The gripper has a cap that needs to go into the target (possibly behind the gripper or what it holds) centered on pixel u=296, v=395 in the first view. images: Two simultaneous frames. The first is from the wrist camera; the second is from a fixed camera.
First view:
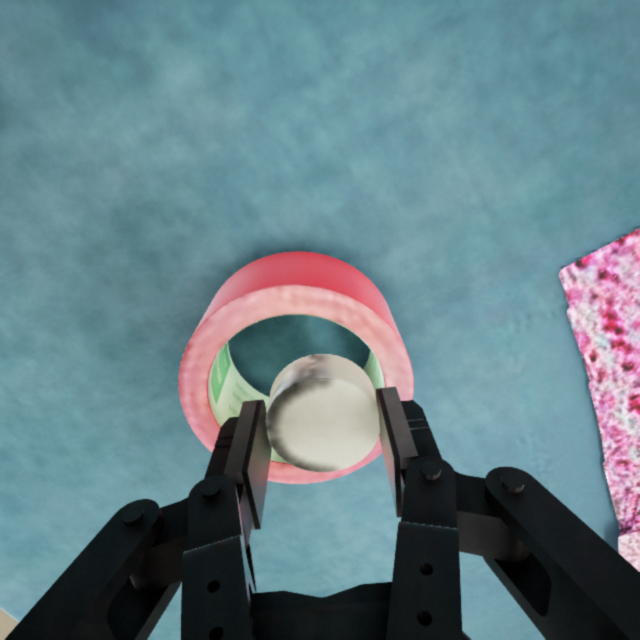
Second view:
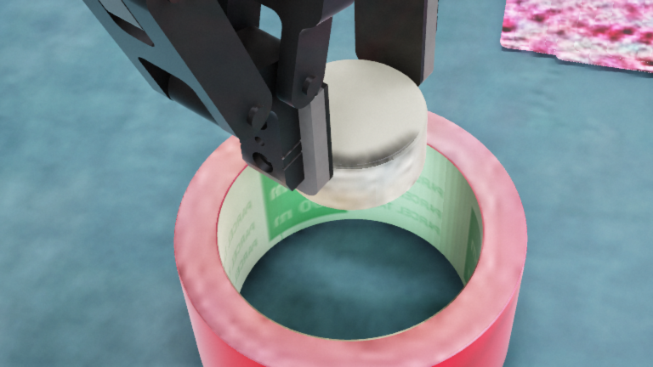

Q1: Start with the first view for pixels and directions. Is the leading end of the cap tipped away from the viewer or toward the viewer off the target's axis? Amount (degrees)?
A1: 1° away
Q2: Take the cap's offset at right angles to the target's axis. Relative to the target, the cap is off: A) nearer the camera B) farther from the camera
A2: A
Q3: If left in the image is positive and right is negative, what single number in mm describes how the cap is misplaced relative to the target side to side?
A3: -10.4 mm
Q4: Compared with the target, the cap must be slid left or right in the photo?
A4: Left
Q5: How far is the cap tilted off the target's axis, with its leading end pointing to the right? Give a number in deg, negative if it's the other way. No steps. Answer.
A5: 0
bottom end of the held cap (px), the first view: (322, 399)
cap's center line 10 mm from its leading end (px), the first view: (322, 414)
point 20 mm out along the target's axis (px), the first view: (294, 425)
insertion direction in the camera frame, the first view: [-0.01, -0.41, 0.91]
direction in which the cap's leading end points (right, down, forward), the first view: [-0.01, -0.39, 0.92]
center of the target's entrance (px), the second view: (349, 223)
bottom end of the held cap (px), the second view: (353, 154)
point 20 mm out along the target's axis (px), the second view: (348, 179)
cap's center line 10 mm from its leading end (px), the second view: (352, 130)
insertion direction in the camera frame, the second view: [0.04, 0.63, 0.78]
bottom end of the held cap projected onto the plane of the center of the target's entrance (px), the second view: (354, 187)
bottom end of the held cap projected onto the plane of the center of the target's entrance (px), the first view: (321, 379)
